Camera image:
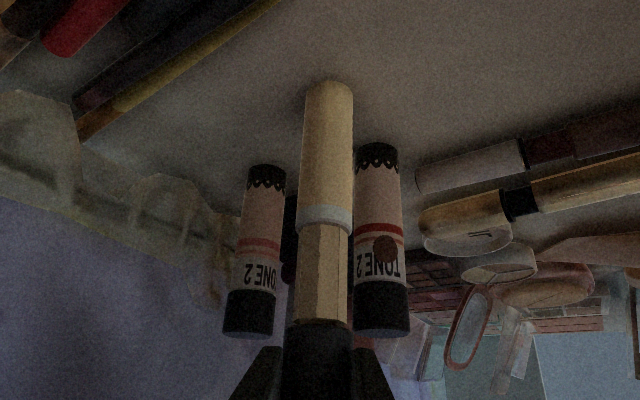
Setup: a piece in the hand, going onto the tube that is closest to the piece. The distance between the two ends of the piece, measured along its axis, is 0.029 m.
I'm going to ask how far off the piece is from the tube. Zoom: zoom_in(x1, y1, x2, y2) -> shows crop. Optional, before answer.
zoom_in(250, 260, 390, 400)
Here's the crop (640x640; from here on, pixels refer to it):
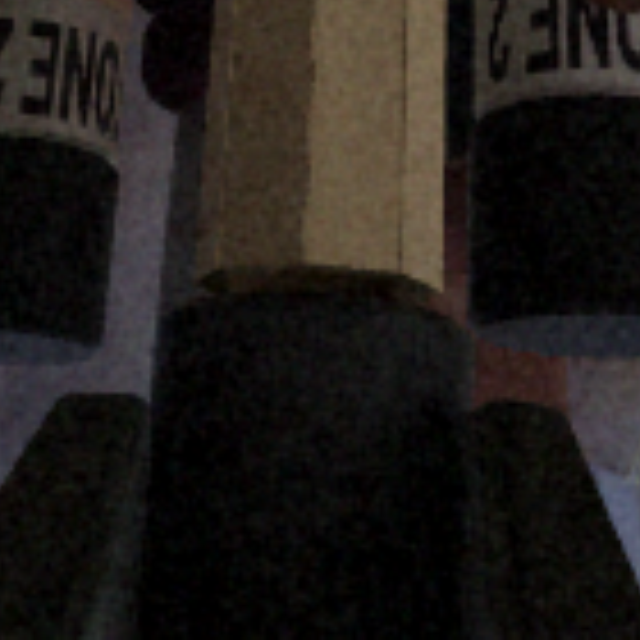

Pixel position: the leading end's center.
(315, 322)

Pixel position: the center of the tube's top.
(318, 289)

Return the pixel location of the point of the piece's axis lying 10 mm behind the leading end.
(305, 506)

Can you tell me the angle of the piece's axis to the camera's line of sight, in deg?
80°

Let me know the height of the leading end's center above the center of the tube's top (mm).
1.2 mm

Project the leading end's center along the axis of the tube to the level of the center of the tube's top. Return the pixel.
(316, 301)

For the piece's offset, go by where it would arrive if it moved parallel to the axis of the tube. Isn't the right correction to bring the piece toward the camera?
Yes

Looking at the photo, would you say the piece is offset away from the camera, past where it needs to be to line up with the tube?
Yes

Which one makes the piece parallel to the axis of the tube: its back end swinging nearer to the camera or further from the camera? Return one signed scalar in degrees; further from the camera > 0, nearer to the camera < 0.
1

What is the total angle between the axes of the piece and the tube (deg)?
1°
